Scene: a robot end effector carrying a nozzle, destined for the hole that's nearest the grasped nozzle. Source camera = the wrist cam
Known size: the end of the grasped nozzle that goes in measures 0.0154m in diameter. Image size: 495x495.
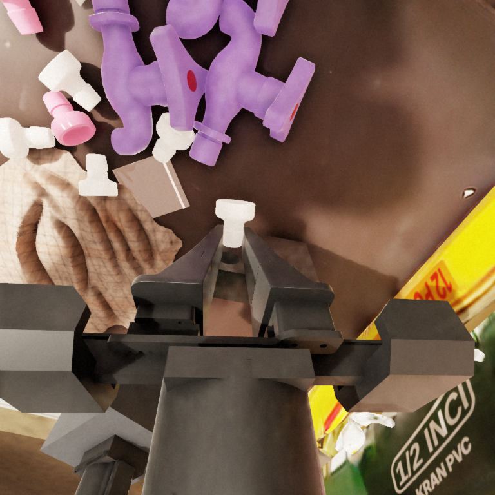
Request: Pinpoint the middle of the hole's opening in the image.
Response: [228, 257]

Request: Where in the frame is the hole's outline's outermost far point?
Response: [229, 252]

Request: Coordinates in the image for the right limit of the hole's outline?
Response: [240, 259]

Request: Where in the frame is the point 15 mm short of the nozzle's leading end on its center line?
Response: [234, 222]

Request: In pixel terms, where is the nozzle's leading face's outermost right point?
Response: [241, 246]

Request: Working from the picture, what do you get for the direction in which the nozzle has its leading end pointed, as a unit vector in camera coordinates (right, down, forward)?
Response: [-0.10, 0.96, 0.27]

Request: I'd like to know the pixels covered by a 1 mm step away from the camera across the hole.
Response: 0.7

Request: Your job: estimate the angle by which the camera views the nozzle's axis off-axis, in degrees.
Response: 74

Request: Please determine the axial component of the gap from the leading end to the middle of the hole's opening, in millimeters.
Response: 9

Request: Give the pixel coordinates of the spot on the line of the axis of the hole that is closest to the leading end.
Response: [230, 245]

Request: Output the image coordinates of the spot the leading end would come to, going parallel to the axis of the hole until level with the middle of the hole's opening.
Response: [229, 257]

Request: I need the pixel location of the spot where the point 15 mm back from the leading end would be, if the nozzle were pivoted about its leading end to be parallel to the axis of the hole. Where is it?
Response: [235, 224]

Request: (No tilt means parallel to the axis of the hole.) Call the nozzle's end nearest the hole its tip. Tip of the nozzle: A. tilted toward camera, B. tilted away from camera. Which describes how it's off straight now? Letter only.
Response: A

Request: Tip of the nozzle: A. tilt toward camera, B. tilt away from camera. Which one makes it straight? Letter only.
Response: B

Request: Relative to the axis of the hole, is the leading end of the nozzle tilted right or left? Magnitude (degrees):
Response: 5° right
